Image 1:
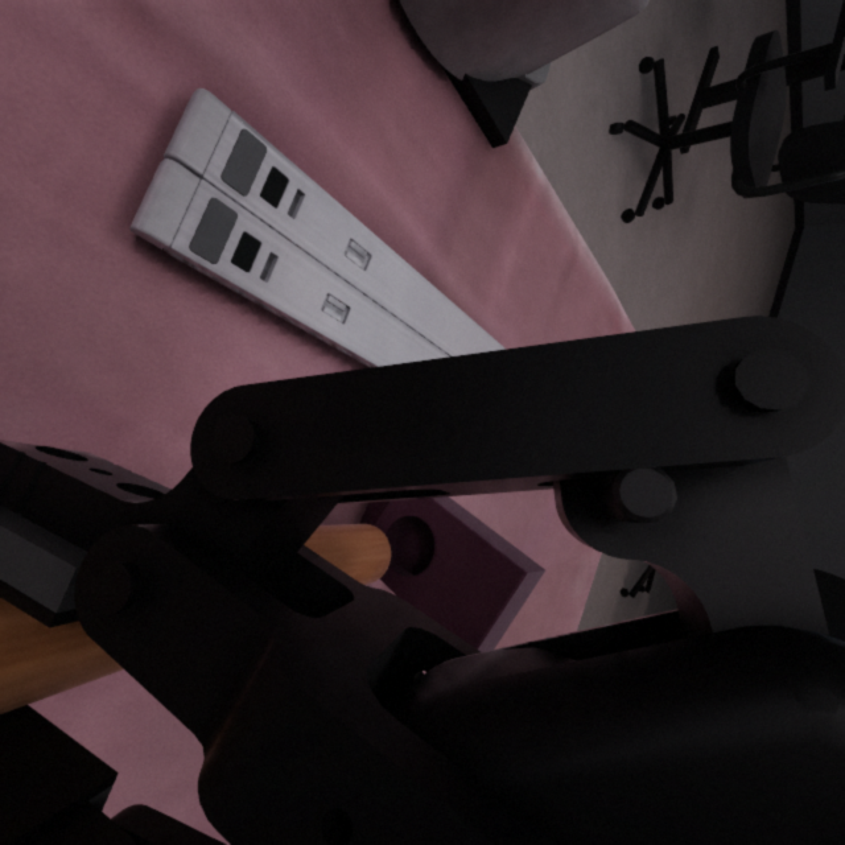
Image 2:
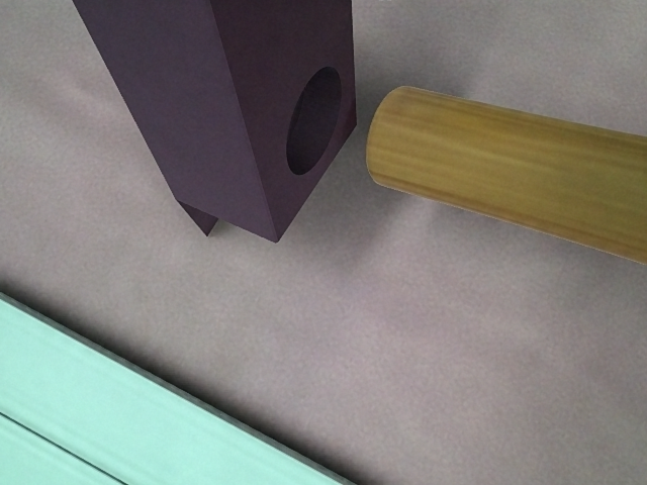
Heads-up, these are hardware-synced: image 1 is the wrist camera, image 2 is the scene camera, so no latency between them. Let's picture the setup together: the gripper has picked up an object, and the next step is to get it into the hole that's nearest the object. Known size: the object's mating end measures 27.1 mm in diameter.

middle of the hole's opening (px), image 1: (408, 545)
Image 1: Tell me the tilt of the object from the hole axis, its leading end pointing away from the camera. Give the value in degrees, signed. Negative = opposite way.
12
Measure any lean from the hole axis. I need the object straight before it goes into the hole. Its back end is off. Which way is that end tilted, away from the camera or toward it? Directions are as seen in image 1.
Toward the camera.
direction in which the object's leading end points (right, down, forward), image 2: [-0.80, -0.32, 0.51]
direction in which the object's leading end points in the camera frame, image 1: [0.27, 0.22, 0.94]
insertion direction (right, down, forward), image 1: [0.46, 0.25, 0.85]
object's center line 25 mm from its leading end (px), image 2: (476, 157)
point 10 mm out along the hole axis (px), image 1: (398, 545)
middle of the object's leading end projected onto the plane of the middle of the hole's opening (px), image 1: (383, 553)
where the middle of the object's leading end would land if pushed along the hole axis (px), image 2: (338, 118)
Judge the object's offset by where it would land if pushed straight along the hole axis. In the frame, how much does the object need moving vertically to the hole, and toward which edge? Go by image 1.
4 mm, toward the top edge
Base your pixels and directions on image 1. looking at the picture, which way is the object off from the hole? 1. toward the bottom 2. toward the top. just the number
1
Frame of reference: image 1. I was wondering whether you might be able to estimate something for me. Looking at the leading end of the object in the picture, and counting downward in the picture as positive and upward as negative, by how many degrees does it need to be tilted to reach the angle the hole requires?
+3°
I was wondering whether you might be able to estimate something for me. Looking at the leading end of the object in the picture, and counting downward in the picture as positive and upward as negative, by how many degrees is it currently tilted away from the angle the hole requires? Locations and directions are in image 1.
-3°
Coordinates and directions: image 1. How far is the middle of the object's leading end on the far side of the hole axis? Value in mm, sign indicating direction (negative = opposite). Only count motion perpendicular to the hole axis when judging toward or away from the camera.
14
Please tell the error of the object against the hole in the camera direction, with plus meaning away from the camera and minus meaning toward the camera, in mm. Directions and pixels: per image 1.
+14 mm
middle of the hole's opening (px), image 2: (315, 122)
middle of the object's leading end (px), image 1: (365, 553)
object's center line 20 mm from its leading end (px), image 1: (346, 556)
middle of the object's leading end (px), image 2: (390, 135)
